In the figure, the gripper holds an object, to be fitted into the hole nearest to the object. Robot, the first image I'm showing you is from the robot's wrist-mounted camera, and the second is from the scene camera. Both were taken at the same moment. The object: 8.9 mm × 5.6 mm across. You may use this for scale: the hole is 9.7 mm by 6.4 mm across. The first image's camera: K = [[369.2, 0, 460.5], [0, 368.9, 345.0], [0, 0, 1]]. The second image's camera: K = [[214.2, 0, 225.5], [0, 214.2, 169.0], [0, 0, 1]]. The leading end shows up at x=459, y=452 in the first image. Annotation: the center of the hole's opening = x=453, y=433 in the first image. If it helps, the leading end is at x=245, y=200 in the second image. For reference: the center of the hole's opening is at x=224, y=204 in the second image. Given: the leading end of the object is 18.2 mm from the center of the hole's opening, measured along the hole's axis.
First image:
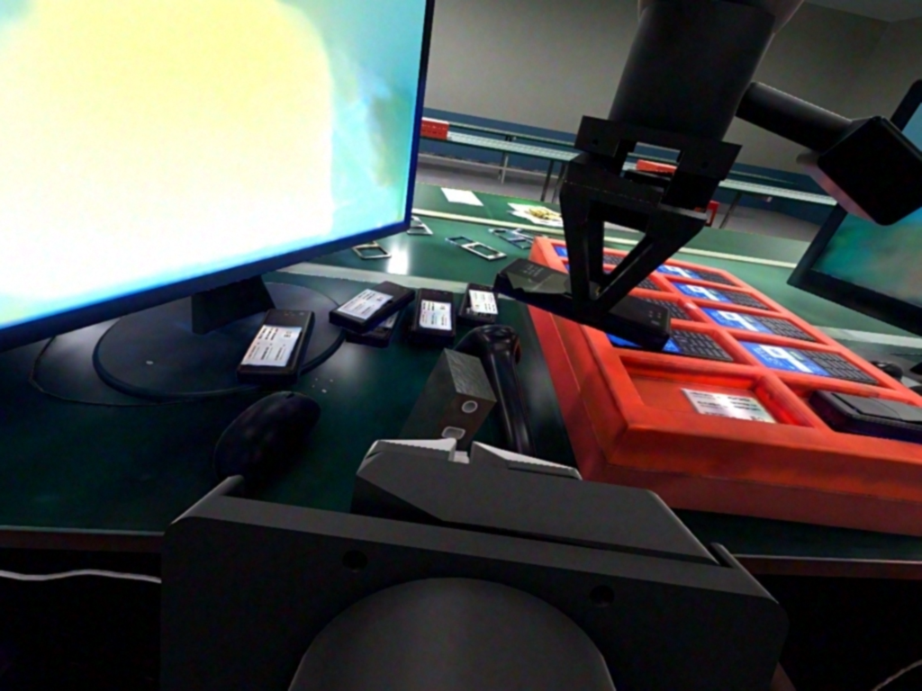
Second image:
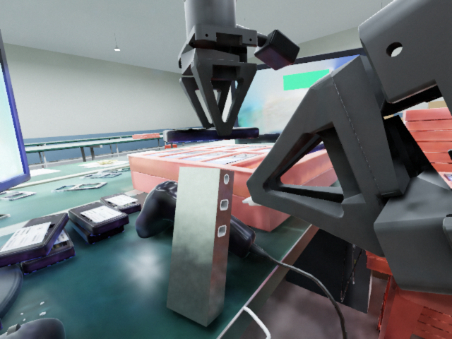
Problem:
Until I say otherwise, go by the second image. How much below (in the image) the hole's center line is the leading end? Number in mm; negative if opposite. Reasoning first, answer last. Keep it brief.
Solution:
Leading end at x=245, y=200, hole at x=224, y=204
Gap along the axis ≈ 18.2 mm
Pushed straight in, it lands at x=222, y=197
Its miss has a component of 7.1 px up in the image
Scale that way ≈ 1.35 px/mm
Offset = 7.1 / 1.35 = 5.3 mm
So: -5.3

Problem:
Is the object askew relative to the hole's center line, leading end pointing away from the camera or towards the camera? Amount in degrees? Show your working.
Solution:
Leading end at x=245, y=200
10 mm back along its center line: x=256, y=199
If it were straight, that would be at x=258, y=202
The difference has a component of 1.8 px towards the camera
At about 0.53 px/mm, that's 1.8 / 0.53 = 3.4 mm
Its rear end leans asin(3.4 / 10) = 20° that way, so its leading end points away from the camera
So: 20 degrees away

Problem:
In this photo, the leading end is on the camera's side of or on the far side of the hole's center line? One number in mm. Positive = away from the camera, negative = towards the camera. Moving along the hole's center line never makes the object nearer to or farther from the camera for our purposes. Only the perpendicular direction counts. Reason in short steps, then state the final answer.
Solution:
The second image: leading end at x=245, y=200, hole at x=224, y=204
The first image: leading end at x=459, y=452, hole at x=453, y=433
Let g be the gap along the axis, d the offset away from the second image's camera, and s the offset downward in the second image
s ≈ -5.2 mm
In the second image it looks 14.1 mm out along the axis: 0.87 g + 0.49 d + 0.01 s = 14.1
In the first image it looks 0.8 mm across the axis (right is positive): 0.76 d - 0.65 s = 0.8
Solving: g = 18.2 mm, d = -3.4 mm
So: -3.4

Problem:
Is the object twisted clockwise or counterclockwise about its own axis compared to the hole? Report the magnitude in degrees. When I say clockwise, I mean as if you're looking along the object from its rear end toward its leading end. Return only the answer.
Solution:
22 degrees counterclockwise

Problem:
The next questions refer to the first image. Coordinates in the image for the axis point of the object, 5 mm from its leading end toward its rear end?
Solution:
x=459, y=458

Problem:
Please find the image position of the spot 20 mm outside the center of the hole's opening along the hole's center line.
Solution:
x=461, y=463

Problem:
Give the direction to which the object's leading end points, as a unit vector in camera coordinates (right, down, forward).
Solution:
[0.03, -0.32, 0.95]

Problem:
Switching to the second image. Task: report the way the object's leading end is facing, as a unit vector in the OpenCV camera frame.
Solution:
[-0.67, 0.13, 0.73]

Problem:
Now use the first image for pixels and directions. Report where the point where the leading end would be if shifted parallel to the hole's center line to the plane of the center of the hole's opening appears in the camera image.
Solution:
x=452, y=424
